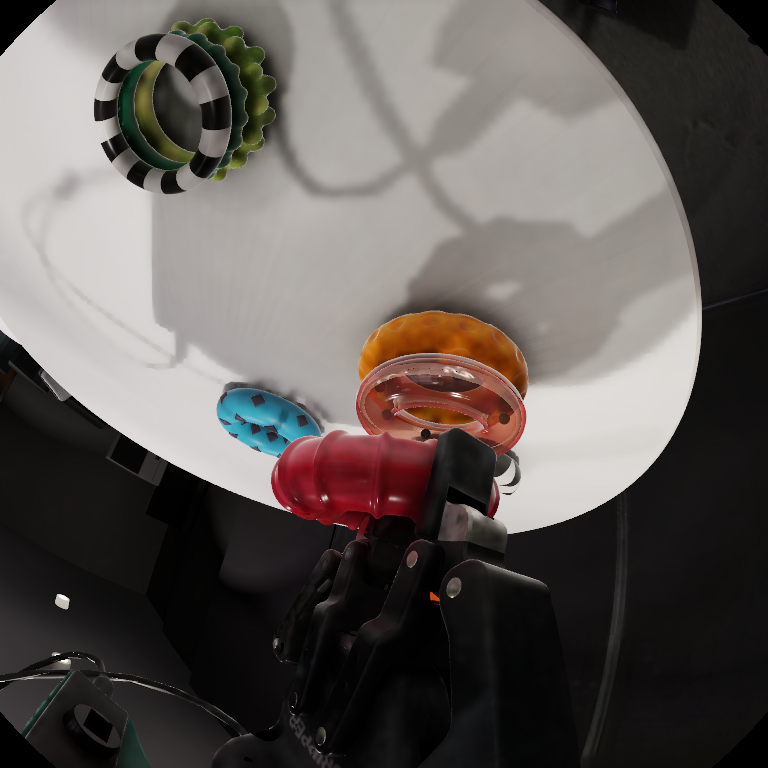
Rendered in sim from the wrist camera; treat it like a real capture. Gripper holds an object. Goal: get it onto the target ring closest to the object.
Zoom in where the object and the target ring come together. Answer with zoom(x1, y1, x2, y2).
zoom(200, 230, 590, 620)
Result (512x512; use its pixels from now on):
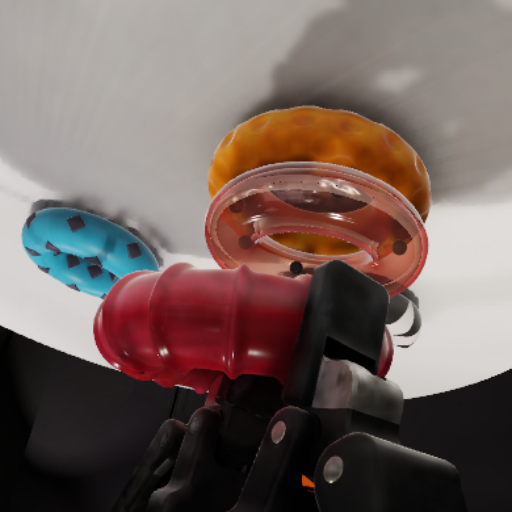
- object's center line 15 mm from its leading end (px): (242, 345)
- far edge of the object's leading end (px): (246, 329)
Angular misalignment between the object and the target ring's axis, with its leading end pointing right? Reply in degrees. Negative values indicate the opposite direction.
-6
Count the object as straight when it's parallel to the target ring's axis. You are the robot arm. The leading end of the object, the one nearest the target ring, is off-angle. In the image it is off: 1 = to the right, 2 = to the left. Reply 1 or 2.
2
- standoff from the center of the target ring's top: 17 mm
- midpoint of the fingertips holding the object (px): (315, 289)
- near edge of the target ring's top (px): (326, 221)
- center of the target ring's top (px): (310, 272)
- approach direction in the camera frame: [0.21, -0.82, 0.53]
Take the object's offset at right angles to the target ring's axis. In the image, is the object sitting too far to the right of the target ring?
No
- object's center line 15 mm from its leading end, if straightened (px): (237, 344)
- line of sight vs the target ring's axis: 65 degrees
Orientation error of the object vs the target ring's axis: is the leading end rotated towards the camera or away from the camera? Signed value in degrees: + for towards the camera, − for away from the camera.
4
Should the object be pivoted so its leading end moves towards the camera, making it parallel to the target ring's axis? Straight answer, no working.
no
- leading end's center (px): (247, 302)
